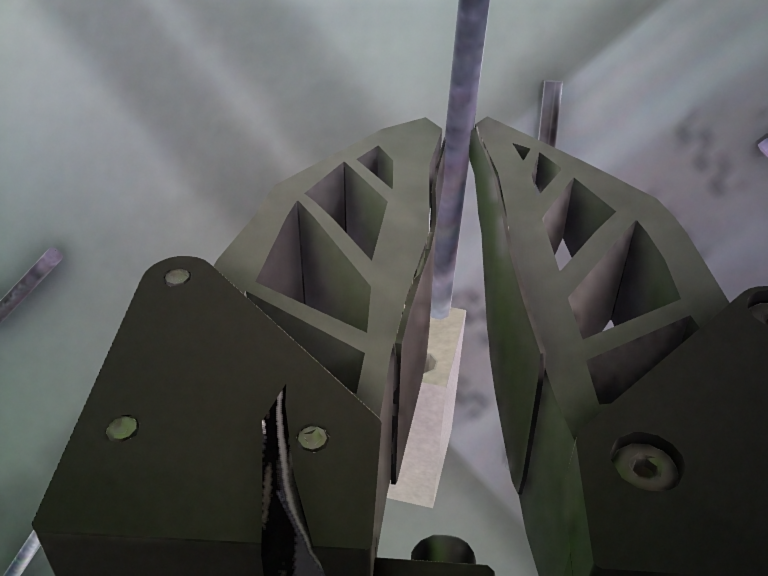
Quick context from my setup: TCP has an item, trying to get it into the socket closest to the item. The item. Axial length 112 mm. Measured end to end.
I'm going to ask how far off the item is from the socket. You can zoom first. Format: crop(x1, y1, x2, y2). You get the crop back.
crop(290, 160, 610, 480)
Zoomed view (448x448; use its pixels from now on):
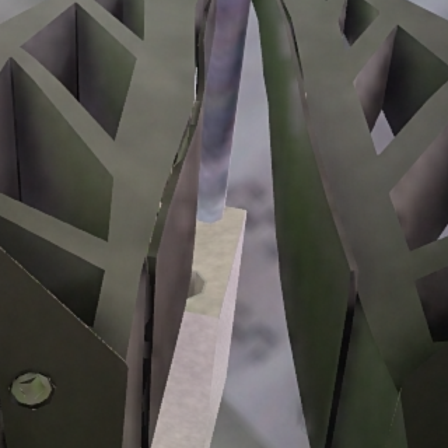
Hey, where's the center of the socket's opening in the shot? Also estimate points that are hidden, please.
(184, 283)
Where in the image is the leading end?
(208, 211)
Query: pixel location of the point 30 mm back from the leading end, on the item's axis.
(227, 47)
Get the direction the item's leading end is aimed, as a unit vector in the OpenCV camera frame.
[-0.03, 0.71, 0.70]
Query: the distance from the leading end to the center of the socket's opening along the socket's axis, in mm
18.0 mm
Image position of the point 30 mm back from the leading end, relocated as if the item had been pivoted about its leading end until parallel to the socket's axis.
(224, 37)
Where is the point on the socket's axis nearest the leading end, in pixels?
(191, 197)
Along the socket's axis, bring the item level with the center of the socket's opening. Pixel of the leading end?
(200, 297)
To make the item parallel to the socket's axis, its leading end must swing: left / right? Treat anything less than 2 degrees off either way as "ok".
ok
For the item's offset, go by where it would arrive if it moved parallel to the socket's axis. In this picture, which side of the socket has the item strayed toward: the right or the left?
It has strayed toward the right.
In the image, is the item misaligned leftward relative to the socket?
No
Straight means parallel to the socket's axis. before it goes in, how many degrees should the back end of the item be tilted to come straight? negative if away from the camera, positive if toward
-4°
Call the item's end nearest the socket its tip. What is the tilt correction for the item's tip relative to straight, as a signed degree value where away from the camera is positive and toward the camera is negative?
-4°
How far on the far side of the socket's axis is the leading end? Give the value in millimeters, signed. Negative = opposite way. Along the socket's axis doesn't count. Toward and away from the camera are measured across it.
-2.7
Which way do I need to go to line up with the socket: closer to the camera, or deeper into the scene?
Deeper into the scene.
